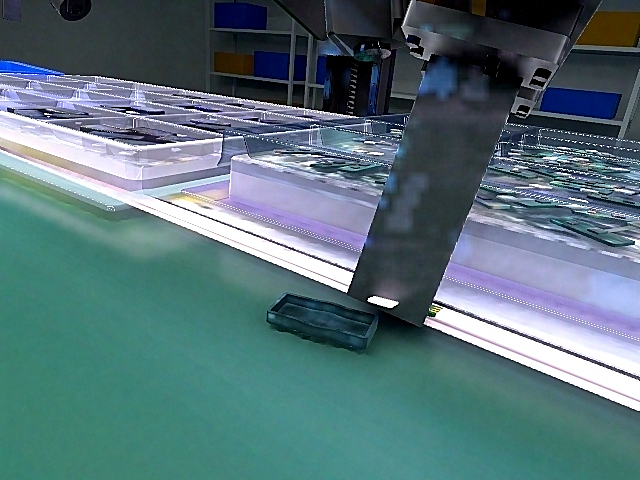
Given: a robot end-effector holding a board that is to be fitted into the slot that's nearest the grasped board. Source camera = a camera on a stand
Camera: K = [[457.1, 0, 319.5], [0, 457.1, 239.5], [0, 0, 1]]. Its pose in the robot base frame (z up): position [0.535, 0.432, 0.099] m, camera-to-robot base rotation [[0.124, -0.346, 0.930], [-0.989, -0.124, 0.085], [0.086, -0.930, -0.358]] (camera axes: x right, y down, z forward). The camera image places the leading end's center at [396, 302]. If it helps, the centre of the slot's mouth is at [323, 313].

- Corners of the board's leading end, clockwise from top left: [350, 293], [363, 288], [442, 311], [434, 318]
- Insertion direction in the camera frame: [-0.09, 0.93, 0.36]
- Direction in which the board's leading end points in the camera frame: [-0.17, 0.98, 0.14]
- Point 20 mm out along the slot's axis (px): [329, 255]
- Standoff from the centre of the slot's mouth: 2.0 mm
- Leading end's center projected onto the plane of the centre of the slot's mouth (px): [395, 307]

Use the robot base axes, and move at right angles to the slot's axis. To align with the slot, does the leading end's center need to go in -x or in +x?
-x

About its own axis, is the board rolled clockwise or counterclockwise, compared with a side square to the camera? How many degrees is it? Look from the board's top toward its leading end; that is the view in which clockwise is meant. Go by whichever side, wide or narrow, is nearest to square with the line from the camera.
16° clockwise

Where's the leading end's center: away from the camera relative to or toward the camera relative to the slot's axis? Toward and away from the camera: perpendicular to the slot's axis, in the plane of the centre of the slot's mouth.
Away

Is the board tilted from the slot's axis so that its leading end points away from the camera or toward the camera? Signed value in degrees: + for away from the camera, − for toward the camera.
-13

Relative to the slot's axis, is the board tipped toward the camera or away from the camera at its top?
Away

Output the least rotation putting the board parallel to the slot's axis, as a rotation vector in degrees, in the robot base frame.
[-3, -13, 0]

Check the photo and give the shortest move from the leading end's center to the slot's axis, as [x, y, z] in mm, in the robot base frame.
[-10.5, 23.1, 0.0]

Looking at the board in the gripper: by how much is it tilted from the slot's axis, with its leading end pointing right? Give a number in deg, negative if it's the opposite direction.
-3

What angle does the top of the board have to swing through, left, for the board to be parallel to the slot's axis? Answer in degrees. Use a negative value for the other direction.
3

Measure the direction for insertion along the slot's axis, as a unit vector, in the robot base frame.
[0.00, 0.00, -1.00]

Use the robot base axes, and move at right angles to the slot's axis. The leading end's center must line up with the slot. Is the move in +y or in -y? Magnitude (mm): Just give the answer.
23.1 mm +y
